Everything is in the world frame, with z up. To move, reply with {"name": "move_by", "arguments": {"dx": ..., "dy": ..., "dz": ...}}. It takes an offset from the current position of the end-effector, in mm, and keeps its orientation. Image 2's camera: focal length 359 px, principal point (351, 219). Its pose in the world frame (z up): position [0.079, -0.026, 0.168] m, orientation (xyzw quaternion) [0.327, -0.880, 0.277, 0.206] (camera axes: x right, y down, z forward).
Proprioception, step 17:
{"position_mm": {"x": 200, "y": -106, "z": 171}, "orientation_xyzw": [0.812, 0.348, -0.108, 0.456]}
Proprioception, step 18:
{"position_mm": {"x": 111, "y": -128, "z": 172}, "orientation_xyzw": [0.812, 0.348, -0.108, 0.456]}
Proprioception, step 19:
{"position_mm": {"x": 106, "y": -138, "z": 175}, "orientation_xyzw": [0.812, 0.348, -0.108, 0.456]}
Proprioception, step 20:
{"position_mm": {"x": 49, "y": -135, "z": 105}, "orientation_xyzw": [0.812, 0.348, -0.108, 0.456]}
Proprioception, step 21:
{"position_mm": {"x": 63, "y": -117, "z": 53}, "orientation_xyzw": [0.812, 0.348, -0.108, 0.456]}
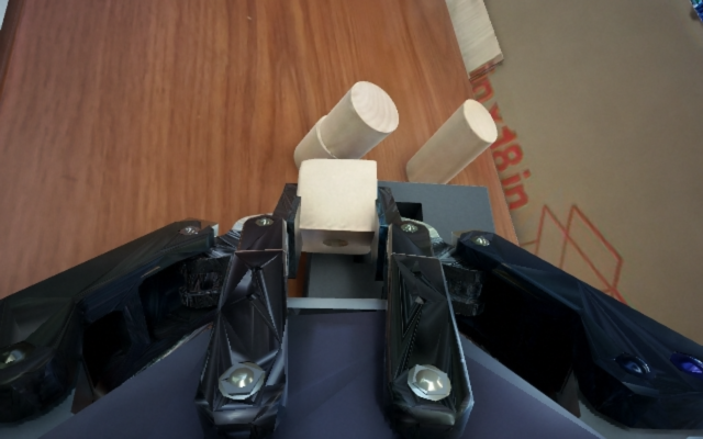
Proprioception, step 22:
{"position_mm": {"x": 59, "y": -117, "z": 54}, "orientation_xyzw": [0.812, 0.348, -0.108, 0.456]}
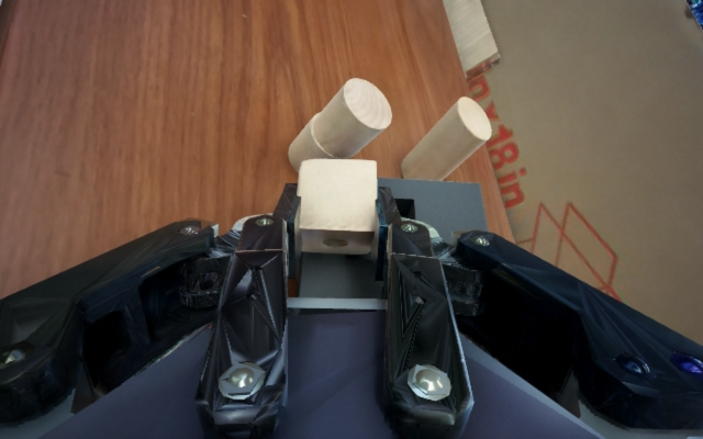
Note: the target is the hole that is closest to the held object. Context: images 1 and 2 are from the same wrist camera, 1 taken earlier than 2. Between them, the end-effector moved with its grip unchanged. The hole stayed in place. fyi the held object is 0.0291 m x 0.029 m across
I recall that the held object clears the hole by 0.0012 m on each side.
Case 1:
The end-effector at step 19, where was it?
{"x": 106, "y": -138, "z": 175}

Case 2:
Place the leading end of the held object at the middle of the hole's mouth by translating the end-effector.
{"name": "move_by", "arguments": {"dx": -16, "dy": -10, "dz": 8}}
